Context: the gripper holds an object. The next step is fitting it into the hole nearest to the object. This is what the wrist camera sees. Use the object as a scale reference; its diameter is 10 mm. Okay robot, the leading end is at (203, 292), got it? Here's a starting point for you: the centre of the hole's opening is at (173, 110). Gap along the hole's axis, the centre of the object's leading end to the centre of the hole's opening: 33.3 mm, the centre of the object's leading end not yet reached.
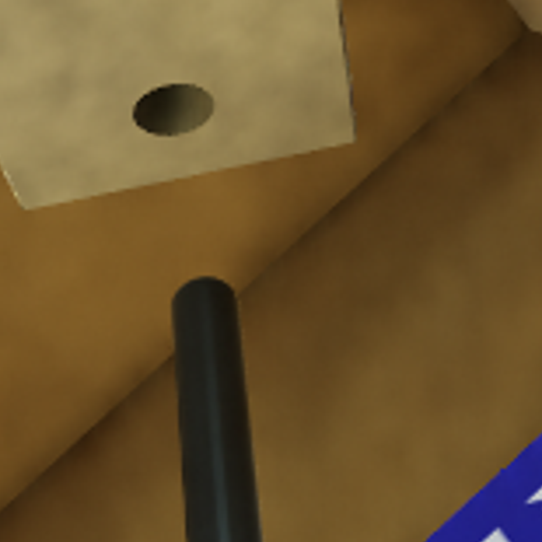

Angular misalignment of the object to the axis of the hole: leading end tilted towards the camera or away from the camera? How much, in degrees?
Away, 16°
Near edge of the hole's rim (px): (171, 84)
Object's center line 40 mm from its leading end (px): (221, 505)
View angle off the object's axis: 44°
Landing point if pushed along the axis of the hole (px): (187, 101)
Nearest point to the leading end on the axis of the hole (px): (188, 300)
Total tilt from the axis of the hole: 16°
